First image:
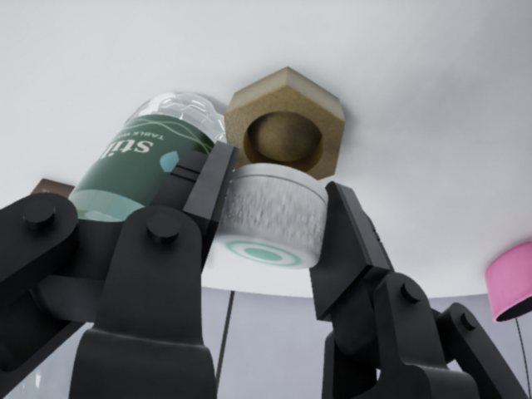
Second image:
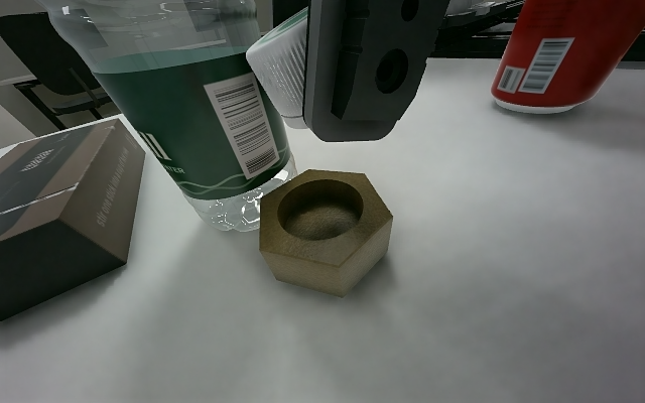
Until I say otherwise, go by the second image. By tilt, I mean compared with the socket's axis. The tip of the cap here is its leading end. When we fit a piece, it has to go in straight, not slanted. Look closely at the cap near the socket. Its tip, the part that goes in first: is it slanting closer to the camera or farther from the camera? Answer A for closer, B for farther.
B
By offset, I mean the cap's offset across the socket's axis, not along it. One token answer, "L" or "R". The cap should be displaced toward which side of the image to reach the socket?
L
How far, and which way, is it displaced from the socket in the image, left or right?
8 mm right
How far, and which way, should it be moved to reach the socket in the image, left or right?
8 mm left
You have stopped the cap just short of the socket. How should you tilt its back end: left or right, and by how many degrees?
Right, 17°
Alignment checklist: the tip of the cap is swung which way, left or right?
right
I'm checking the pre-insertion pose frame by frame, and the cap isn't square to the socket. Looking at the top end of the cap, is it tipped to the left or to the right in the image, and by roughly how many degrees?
To the left, about 17°
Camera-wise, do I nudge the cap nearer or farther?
nearer
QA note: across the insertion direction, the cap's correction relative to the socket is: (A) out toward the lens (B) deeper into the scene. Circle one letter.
A
